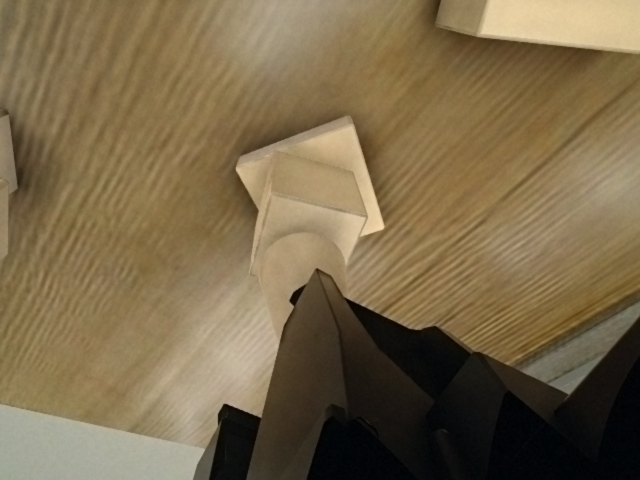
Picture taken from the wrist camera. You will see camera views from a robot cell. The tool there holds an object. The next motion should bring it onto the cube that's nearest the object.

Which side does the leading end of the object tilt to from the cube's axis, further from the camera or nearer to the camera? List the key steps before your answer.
Leading end at (302, 271)
10 mm back along its center line: (306, 291)
If it were straight, that would be at (303, 297)
The difference has a component of 5.6 px nearer to the camera
At about 2.77 px/mm, that's 5.6 / 2.77 = 2.0 mm
Its tail end leans asin(2.0 / 10) = 12° that way, so its leading end points further from the camera
Final answer: Further

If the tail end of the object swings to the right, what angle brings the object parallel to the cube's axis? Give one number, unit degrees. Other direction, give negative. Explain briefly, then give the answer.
Leading end at (302, 271)
10 mm back along its center line: (306, 291)
If it were straight, that would be at (303, 297)
The difference has a component of 2.9 px to the right
At about 3.93 px/mm, that's 2.9 / 3.93 = 0.7 mm
Its tail end leans asin(0.7 / 10) = 4° that way, so its leading end points to the left
Final answer: -4
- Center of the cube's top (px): (306, 247)
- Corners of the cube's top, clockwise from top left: (269, 192), (371, 216), (335, 291), (248, 276)
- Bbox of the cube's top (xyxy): [248, 192, 371, 291]
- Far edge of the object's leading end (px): (305, 307)
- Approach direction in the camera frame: [-0.08, -0.60, 0.80]
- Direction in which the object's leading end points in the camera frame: [-0.14, -0.42, 0.90]
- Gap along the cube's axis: 9.4 mm
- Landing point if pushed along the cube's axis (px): (301, 250)
